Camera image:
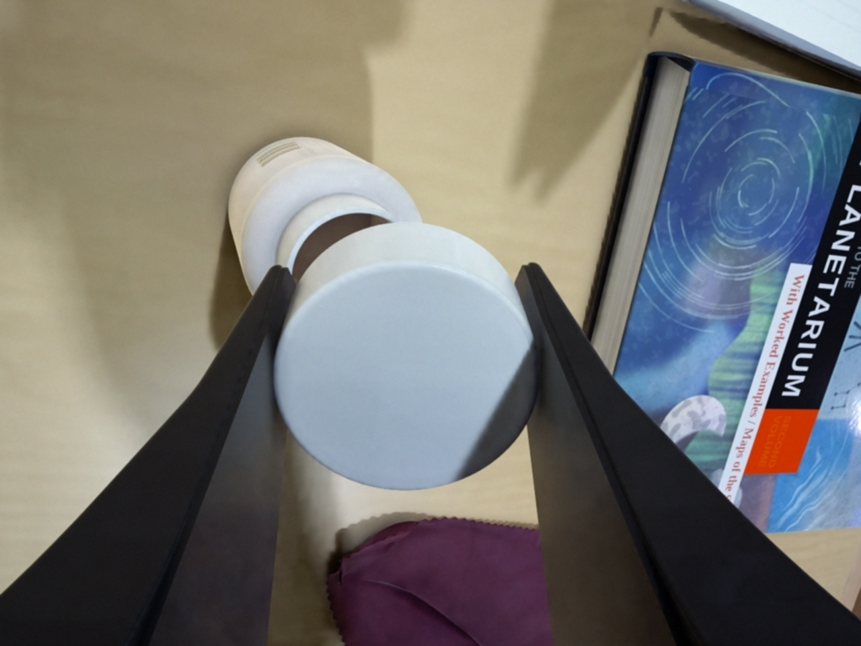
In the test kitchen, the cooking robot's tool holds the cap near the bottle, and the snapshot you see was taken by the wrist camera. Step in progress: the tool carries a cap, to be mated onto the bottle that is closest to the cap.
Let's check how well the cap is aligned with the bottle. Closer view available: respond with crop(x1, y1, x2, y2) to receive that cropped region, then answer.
crop(210, 50, 620, 460)
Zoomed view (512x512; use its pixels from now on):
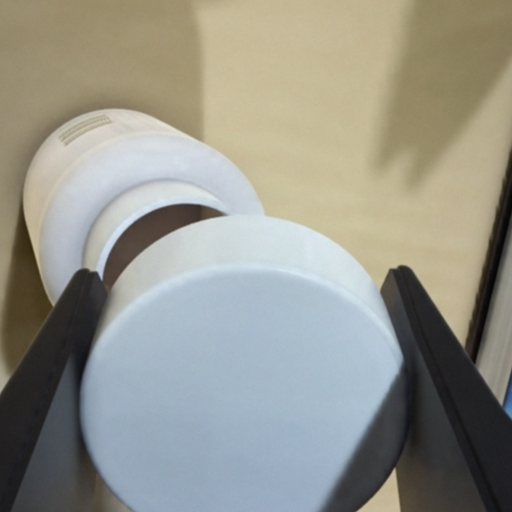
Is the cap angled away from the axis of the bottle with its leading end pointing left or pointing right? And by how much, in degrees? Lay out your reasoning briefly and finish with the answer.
Leading end at (245, 356)
10 mm back along its center line: (246, 388)
If it were straight, that would be at (265, 380)
The difference has a component of 18.5 px left
At about 6.9 px/mm, that's 18.5 / 6.9 = 2.7 mm
Its rear end leans asin(2.7 / 10) = 16° that way, so its leading end points right
=> 16 deg right
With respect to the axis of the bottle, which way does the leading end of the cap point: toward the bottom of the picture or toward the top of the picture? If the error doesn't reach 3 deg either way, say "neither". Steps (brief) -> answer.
Leading end at (245, 356)
10 mm back along its center line: (246, 388)
If it were straight, that would be at (265, 380)
The difference has a component of 6.9 px toward the bottom of the picture
At about 6.6 px/mm, that's 6.9 / 6.6 = 1.0 mm
Its rear end leans asin(1.0 / 10) = 6° that way, so its leading end points toward the top of the picture
=> up
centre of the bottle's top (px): (184, 284)
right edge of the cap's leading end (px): (391, 357)
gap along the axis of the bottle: 39.7 mm
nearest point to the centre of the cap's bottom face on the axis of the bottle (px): (242, 356)
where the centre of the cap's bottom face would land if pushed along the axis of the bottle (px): (186, 285)
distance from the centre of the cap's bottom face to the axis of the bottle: 0.5 mm
